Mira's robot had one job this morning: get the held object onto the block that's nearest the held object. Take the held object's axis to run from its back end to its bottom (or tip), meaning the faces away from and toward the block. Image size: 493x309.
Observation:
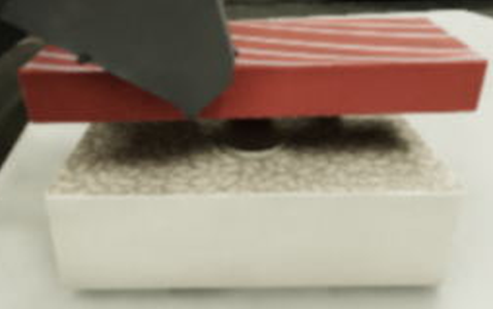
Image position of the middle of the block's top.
[251, 132]

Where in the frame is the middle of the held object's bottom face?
[251, 86]

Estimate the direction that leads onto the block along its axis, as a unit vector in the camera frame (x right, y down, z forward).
[0.00, 0.94, 0.33]

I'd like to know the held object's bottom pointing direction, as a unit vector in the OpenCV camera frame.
[0.02, 0.92, 0.39]

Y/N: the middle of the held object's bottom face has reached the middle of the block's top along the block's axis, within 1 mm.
no

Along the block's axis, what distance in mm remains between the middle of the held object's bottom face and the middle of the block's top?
10 mm

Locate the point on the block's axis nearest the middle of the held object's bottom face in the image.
[252, 86]

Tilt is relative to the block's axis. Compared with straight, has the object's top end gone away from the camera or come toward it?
Toward

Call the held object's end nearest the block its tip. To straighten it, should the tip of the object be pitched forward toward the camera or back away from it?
The tip should be pitched forward toward the camera.

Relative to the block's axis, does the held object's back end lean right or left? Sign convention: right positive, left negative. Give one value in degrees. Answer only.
-1

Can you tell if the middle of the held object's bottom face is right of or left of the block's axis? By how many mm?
0 mm
